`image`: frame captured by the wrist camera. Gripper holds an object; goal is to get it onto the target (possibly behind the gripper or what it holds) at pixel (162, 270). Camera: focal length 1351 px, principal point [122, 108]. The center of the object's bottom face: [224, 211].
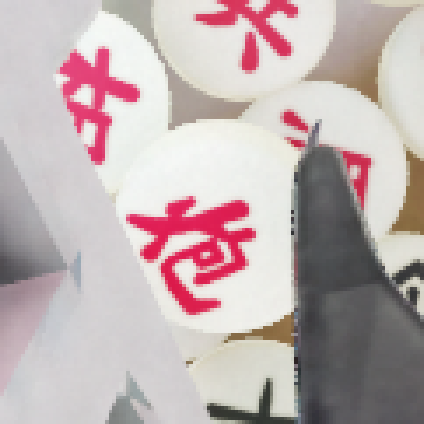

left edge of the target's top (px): [70, 270]
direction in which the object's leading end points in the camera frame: [0.17, -0.35, 0.92]
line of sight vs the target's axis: 2.7 deg
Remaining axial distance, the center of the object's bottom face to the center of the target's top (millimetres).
Unclear when looking along the axis: roughly 11 to 32 mm. A look from the side would help.
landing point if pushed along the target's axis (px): [214, 212]
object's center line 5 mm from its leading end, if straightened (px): [226, 211]
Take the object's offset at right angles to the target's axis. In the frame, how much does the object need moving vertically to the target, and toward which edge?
8 mm, toward the bottom edge
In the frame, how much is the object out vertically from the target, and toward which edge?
8 mm, toward the top edge
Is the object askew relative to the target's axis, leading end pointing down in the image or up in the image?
up
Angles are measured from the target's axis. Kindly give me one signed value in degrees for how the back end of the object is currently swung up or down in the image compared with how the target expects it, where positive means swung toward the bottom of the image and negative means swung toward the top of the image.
+24.9°
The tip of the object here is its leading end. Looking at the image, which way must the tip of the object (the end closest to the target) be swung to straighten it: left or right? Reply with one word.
left
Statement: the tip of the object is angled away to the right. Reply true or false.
true
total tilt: 26.9 deg
